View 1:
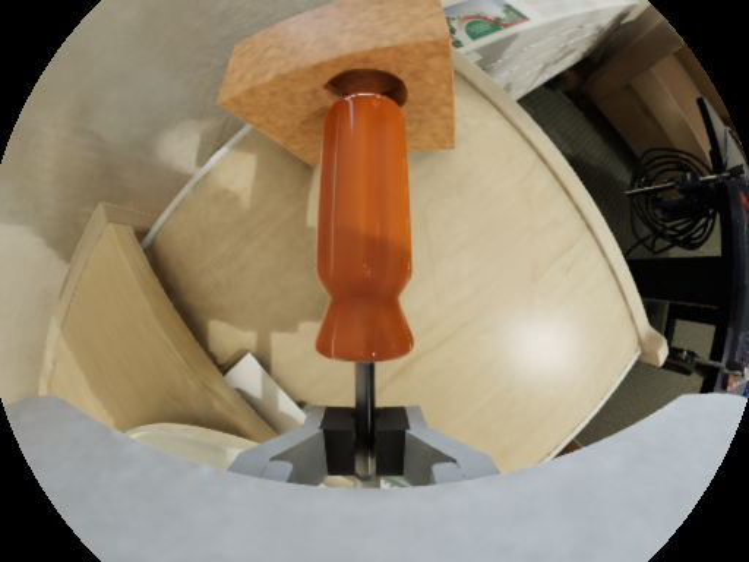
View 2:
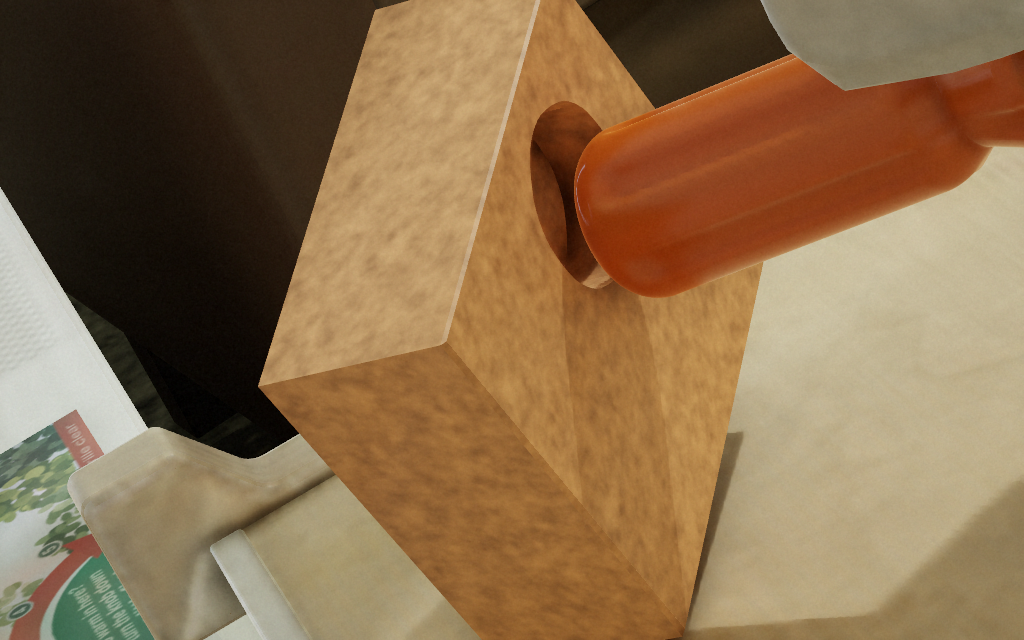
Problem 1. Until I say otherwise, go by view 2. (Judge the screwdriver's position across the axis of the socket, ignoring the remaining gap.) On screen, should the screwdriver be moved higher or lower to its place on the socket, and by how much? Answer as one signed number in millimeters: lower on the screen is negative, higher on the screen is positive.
+6 mm
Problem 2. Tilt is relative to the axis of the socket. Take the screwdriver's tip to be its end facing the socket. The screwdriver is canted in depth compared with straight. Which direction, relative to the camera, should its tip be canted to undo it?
Toward the camera
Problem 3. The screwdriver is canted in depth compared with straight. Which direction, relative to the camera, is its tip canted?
Away from the camera
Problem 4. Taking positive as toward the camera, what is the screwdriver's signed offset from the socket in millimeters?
-3 mm
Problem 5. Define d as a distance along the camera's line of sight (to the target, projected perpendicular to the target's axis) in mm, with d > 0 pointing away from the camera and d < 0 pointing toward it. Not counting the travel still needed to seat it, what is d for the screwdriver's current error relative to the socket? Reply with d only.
3
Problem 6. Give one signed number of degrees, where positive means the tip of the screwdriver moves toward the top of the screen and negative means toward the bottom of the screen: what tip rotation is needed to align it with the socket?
7
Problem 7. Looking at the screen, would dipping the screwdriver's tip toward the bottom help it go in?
No
